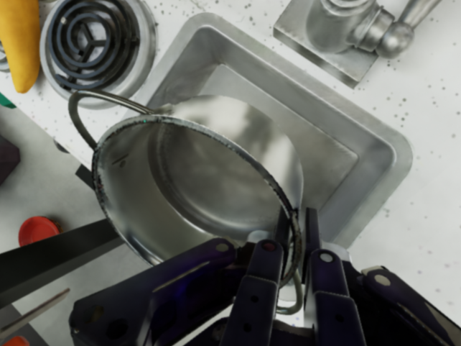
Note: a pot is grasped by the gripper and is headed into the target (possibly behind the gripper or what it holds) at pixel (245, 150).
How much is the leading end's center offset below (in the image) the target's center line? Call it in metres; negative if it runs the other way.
+0.0146
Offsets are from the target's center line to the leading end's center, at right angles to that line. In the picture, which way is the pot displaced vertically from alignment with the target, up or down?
Down
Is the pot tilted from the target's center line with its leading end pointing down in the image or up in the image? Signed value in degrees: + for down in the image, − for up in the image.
-29
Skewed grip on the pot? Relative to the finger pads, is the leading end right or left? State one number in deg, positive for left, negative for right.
-5
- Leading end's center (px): (225, 167)
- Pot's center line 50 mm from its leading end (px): (194, 210)
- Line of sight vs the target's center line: 9°
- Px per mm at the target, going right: 1.0
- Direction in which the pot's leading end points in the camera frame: [0.34, -0.47, 0.81]
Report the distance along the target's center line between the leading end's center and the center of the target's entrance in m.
Can't tell exactly when looking along the axis: roughly 0.0310 to 0.0550 m. A side view would help.
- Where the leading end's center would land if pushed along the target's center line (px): (237, 166)
